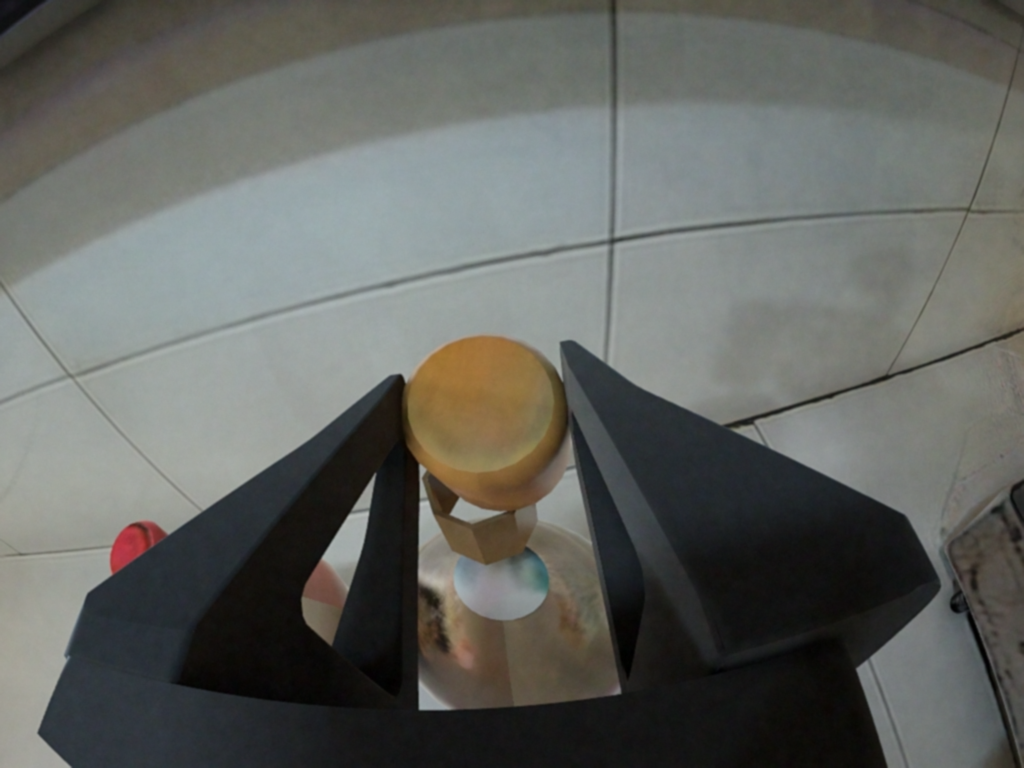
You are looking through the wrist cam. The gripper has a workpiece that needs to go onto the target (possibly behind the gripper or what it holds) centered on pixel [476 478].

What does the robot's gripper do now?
Swing the workpiece's upper end 3° right and 16° away from the camera, pivoting on its leading end. Shift the workpiece 8.2 mm left and 3.0 mm towards the camera. Then guide it straight on.
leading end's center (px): [501, 444]
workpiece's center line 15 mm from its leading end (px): [494, 423]
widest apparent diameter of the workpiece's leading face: 136 px
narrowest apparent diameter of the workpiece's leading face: 129 px
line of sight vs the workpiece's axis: 18°
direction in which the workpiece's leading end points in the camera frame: [0.08, 0.41, 0.91]
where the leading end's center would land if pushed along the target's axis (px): [504, 460]
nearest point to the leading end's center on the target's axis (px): [471, 462]
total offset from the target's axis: 8.8 mm
